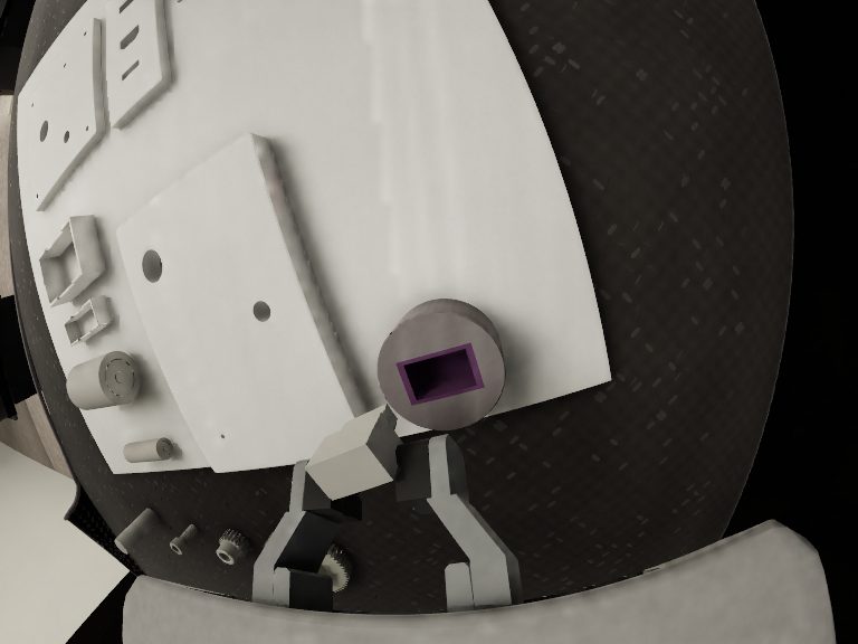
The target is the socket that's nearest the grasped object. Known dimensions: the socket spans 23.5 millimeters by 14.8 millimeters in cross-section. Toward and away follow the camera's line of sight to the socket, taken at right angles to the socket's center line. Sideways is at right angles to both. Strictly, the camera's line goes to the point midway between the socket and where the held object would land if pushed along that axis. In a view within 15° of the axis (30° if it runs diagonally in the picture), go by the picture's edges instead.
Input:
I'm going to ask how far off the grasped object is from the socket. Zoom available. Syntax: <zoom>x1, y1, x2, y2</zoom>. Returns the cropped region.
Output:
<zoom>290, 300, 520, 530</zoom>
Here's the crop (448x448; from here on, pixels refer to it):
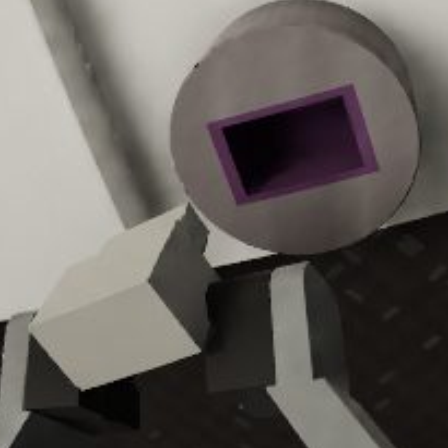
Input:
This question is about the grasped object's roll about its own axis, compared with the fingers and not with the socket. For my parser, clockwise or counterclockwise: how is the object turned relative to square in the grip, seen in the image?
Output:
counterclockwise
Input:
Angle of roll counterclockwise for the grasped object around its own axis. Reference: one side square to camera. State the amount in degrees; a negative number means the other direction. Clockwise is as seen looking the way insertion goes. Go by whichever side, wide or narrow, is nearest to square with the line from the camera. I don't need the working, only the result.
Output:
-34
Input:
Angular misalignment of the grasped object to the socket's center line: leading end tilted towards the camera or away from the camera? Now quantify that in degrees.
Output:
1 degree towards
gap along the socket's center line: 26.8 mm
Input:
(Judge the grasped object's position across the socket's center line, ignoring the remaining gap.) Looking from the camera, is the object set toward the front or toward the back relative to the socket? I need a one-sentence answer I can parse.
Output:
It is set toward the back.
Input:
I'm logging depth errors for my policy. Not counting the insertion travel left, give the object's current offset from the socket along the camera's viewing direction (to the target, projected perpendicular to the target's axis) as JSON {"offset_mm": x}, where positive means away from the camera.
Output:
{"offset_mm": 12.2}
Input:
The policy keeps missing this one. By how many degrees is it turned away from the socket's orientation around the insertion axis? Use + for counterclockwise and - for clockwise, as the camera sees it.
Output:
12°
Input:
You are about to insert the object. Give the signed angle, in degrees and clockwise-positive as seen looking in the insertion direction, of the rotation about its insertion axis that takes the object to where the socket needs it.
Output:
+12°
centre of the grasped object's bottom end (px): [160, 241]
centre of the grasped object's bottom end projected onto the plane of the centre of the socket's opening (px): [196, 172]
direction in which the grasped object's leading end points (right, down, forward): [0.13, -0.28, 0.95]
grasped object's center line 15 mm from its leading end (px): [134, 294]
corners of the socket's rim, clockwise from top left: [221, 127], [342, 95], [364, 166], [246, 196]
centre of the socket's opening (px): [292, 147]
